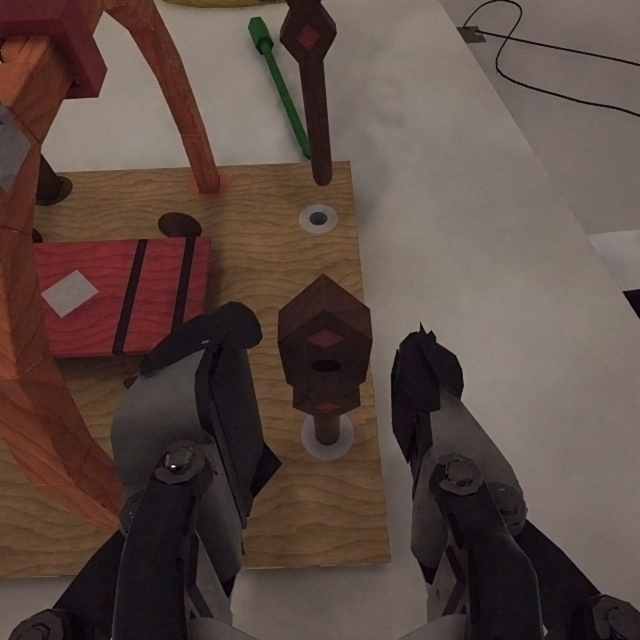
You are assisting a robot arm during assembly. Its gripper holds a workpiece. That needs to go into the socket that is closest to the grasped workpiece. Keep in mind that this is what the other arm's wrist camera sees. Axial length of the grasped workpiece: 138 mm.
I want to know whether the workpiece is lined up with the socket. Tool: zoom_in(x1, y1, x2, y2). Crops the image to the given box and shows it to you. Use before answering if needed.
zoom_in(230, 110, 380, 260)
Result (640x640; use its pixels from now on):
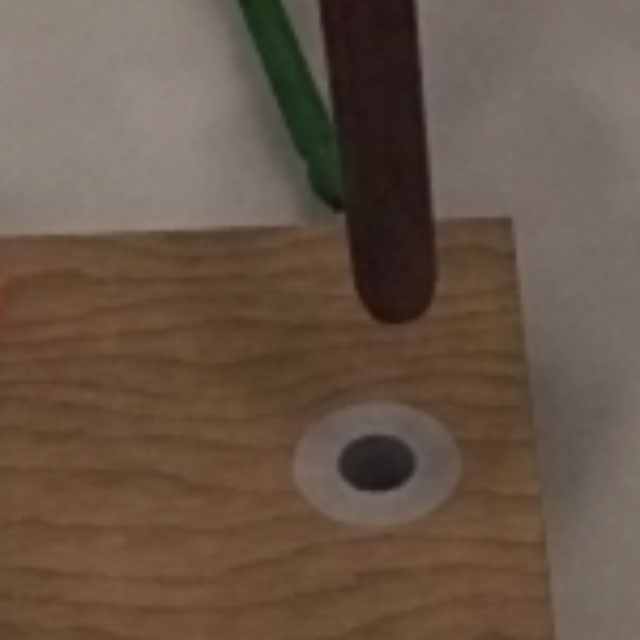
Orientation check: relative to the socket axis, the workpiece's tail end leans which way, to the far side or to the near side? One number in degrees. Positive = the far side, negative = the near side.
4.4
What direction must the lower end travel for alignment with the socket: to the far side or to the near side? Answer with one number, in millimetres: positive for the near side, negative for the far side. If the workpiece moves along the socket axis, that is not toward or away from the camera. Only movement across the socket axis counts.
1
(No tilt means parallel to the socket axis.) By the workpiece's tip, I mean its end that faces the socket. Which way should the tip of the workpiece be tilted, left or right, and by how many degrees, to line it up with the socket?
Left, 4.1 degrees
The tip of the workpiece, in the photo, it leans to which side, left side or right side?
right
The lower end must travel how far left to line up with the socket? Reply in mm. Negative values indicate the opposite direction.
4
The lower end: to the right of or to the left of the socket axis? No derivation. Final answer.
right
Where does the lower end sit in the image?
[398, 304]
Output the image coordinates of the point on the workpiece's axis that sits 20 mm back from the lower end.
[384, 166]
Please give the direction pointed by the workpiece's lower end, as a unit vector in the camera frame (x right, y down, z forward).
[0.09, 0.57, 0.82]
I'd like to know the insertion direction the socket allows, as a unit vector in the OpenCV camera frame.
[0.02, 0.51, 0.86]
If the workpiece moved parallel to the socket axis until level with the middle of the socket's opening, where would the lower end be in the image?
[401, 458]
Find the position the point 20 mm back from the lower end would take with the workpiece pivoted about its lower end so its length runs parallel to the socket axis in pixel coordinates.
[396, 173]
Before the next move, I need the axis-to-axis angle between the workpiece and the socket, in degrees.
6.0
